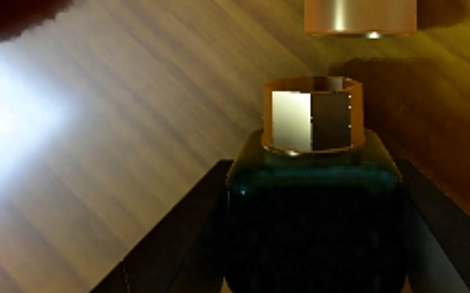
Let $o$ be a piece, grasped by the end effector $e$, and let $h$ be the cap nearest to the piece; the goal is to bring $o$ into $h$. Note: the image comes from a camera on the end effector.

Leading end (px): [312, 82]
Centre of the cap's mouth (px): [359, 35]
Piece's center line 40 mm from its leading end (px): [313, 244]
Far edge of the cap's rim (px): [356, 37]
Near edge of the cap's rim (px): [362, 32]
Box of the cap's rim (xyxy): [310, 33, 409, 37]
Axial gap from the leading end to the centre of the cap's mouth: 12.4 mm
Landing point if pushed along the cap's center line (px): [312, 34]
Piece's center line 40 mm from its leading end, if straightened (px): [310, 250]
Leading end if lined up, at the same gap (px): [359, 81]

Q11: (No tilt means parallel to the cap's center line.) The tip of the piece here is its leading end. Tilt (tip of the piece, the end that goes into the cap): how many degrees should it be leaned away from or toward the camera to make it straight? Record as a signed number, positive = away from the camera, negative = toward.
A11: 4°

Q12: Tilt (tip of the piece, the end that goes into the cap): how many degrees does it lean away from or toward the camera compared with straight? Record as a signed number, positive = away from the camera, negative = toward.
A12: -4°
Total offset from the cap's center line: 13.8 mm
